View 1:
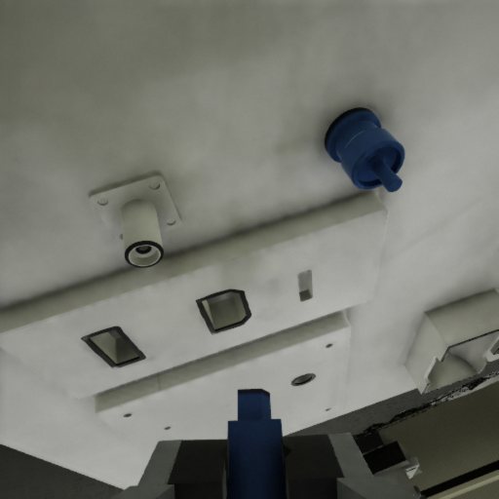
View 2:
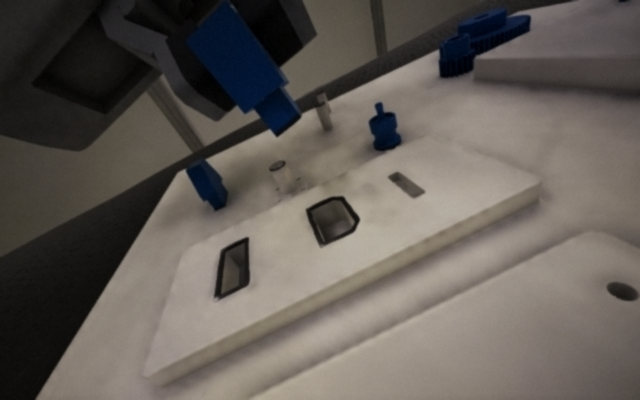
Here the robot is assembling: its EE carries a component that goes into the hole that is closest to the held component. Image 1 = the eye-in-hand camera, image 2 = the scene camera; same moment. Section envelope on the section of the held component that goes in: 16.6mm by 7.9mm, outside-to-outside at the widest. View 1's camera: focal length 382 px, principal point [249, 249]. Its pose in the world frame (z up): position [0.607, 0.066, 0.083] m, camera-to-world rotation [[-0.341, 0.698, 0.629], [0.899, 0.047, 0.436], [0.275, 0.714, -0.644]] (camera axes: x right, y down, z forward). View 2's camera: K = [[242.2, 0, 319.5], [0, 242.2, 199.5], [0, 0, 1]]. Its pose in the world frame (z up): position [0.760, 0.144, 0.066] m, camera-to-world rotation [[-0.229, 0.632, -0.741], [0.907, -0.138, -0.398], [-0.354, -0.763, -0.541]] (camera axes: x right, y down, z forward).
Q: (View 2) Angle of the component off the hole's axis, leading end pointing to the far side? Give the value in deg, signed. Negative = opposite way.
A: -10
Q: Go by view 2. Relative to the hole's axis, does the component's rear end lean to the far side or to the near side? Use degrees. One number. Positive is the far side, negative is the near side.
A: 10
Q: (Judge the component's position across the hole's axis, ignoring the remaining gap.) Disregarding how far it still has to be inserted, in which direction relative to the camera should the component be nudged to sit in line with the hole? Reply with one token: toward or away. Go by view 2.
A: toward
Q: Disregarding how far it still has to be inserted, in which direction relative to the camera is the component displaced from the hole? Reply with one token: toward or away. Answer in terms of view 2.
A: away
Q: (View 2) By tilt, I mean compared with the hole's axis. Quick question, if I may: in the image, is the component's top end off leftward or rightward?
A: It is off 14° leftward.
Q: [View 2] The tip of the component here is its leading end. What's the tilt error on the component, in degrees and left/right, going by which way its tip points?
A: 14° right
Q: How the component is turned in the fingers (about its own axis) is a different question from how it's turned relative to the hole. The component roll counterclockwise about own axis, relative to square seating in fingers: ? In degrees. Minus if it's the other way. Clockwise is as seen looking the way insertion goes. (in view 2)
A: 0
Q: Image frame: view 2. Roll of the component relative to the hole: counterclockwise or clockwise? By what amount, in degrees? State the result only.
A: 8° clockwise
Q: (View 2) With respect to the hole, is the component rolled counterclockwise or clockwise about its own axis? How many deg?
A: 8° clockwise
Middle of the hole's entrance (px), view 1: [226, 311]
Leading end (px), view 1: [254, 405]
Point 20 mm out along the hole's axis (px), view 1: [242, 368]
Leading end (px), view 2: [290, 123]
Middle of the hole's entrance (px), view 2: [331, 216]
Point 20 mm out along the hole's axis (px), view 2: [309, 168]
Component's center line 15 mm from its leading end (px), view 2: [254, 75]
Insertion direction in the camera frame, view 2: [0.35, 0.76, 0.54]
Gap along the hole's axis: 32.8 mm
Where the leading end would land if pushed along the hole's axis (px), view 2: [329, 209]
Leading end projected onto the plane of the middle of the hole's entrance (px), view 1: [225, 304]
